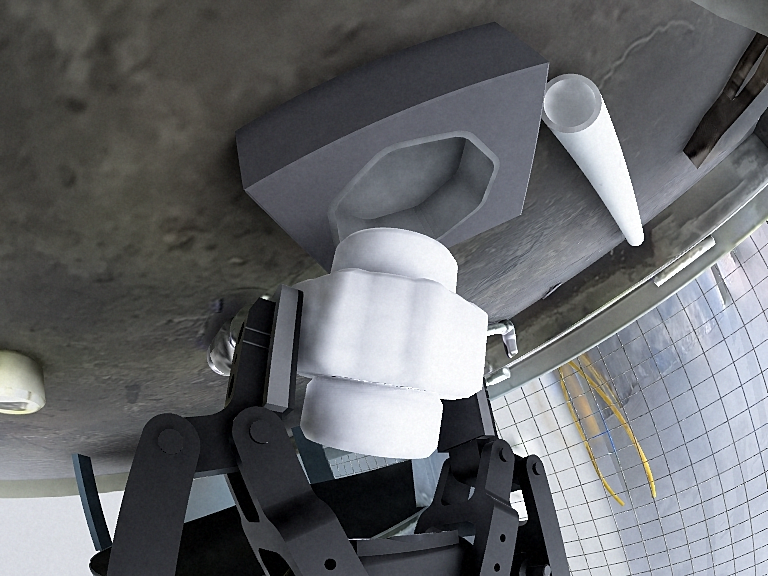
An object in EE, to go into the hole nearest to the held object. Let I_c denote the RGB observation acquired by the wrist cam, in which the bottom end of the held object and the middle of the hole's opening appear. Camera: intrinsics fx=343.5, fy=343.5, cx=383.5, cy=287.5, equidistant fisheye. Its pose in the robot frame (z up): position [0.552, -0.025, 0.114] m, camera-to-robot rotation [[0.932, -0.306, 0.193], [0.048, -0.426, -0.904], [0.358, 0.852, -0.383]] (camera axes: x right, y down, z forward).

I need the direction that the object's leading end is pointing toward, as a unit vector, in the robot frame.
[0.49, 0.10, -0.87]
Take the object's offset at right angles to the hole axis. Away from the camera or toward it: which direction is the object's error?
Toward the camera.
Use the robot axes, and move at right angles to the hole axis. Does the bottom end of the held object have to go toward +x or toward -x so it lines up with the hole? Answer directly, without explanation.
+x
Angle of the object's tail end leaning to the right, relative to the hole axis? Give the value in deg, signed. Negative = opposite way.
-30
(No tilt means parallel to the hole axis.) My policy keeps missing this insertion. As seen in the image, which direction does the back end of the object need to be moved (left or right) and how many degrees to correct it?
Right, 30 degrees
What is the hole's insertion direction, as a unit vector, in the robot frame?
[0.00, 0.00, -1.00]
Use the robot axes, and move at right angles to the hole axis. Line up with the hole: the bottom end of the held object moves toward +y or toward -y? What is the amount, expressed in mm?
-y, 0.3 mm
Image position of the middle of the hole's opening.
[417, 204]
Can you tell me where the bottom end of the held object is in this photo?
[397, 256]
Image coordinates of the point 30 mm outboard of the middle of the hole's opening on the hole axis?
[451, 268]
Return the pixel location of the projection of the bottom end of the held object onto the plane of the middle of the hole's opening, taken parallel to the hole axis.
[378, 215]
